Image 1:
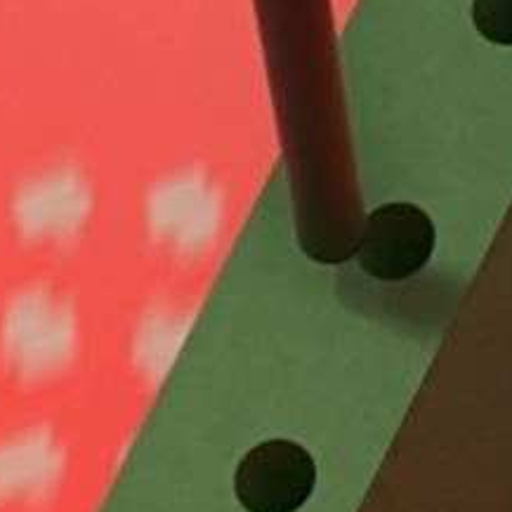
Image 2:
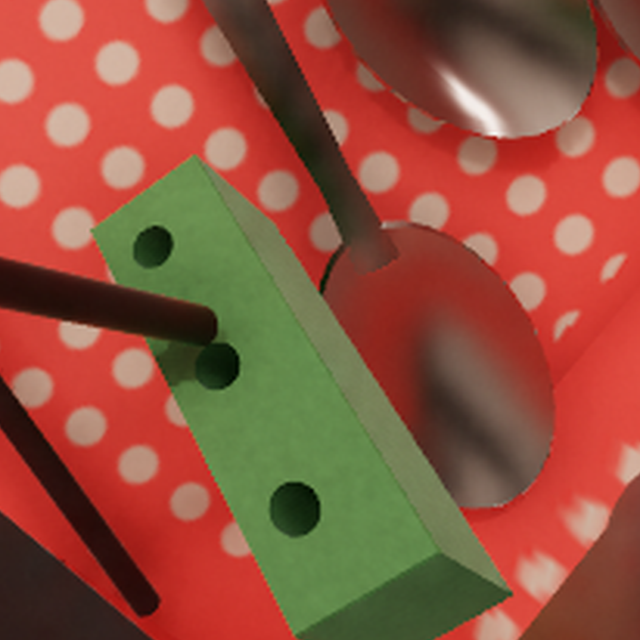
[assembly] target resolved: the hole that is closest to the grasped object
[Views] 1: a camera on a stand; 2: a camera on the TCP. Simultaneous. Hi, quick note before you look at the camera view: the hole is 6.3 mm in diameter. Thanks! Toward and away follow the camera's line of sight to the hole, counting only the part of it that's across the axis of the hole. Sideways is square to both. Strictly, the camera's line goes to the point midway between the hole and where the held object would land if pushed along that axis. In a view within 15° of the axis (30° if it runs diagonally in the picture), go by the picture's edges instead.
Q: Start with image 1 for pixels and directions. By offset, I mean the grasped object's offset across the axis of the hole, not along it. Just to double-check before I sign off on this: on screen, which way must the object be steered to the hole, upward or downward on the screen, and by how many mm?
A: Upward, 1.3 mm
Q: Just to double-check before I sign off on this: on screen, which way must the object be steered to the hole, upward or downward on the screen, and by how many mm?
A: Upward, 1.3 mm
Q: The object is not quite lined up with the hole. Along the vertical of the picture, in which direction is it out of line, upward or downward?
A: Downward
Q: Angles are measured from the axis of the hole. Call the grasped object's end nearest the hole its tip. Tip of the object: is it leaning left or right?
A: Left.
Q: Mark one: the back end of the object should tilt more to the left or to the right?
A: left
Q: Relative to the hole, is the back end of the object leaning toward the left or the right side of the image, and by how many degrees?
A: Toward the right side, 11.9 degrees
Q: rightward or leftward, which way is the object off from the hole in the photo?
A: leftward
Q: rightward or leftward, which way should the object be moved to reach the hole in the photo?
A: rightward
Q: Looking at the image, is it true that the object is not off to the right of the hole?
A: Yes
